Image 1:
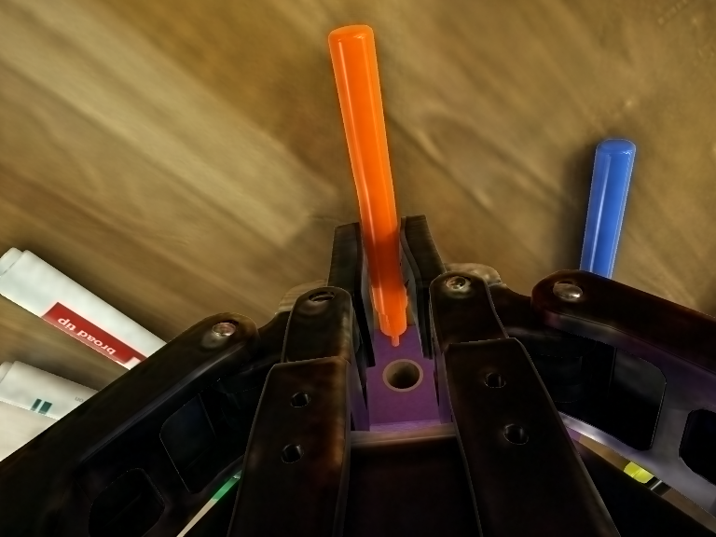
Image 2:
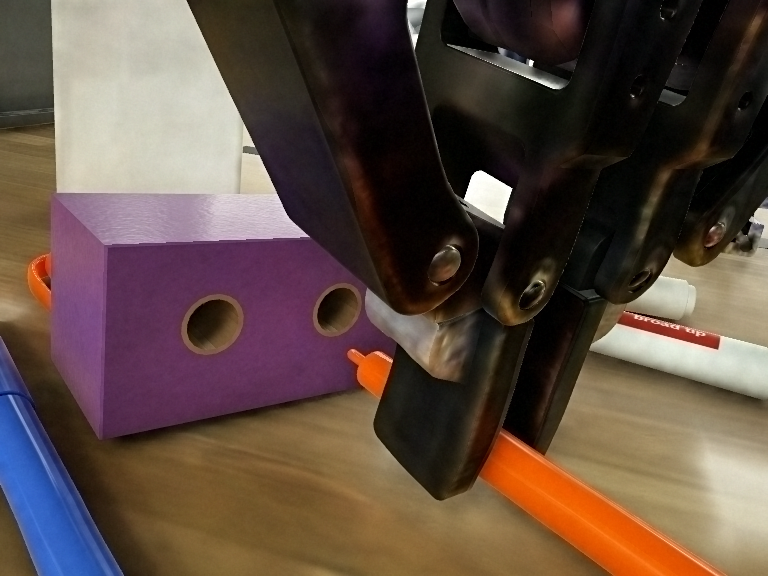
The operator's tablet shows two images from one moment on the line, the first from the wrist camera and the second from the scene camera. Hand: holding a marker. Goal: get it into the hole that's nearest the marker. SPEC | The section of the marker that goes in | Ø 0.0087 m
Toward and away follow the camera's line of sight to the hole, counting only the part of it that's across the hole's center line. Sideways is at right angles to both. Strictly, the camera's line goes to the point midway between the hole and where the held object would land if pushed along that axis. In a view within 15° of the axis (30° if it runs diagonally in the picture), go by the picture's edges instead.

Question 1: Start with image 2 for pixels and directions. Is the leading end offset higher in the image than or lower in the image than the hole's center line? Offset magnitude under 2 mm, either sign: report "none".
lower

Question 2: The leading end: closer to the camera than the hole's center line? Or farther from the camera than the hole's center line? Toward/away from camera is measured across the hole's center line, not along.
farther

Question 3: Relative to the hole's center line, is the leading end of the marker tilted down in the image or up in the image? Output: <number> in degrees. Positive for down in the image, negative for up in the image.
1

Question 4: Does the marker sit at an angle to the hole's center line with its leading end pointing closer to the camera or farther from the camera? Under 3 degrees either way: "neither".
neither

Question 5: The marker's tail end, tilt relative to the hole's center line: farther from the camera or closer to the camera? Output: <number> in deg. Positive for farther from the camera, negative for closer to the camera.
-1
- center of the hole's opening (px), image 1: [402, 374]
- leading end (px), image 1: [395, 345]
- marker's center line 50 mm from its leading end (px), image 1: [378, 224]
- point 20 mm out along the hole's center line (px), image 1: [396, 333]
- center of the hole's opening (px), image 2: [337, 310]
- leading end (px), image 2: [349, 352]
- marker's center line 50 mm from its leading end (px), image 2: [506, 462]
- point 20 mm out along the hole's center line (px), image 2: [390, 344]
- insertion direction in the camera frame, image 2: [-0.60, -0.34, 0.72]
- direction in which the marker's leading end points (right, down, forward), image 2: [-0.60, -0.33, 0.73]
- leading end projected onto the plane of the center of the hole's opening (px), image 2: [337, 343]
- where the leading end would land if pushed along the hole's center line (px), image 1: [397, 354]
